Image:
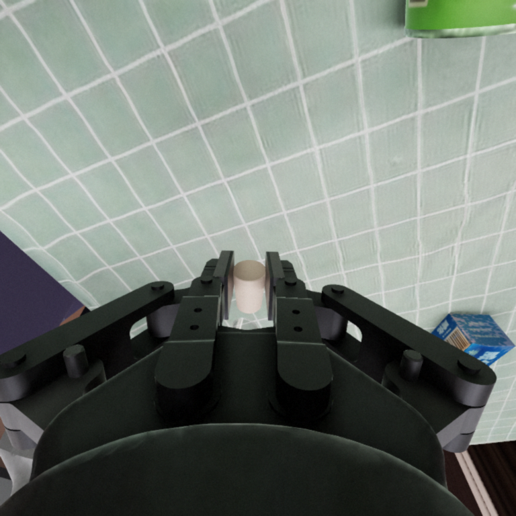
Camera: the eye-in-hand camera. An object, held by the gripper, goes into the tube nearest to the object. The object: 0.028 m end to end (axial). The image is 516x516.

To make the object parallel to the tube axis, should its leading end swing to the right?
no
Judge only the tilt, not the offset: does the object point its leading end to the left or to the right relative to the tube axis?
right
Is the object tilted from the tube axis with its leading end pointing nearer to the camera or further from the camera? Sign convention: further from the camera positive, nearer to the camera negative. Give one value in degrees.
-0.9
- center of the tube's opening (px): (244, 329)
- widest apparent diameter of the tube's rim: 25 px
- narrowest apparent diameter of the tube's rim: 21 px
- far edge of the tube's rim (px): (247, 319)
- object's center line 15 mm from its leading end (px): (249, 286)
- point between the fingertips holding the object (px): (249, 272)
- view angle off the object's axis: 43.1°
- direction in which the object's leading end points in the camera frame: [-0.03, 0.79, 0.61]
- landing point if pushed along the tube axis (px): (241, 328)
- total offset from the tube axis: 2 mm
